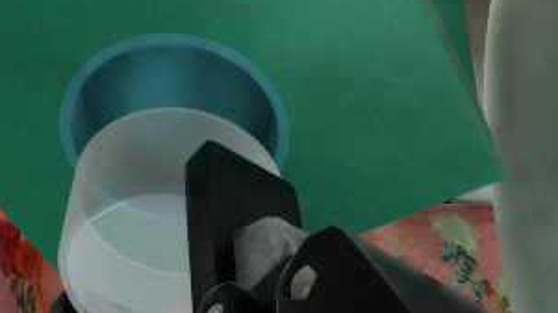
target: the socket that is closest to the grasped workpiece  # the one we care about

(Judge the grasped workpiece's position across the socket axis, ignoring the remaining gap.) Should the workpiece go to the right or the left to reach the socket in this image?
The left
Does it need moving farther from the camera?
No.
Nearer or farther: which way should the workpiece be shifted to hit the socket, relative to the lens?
Nearer
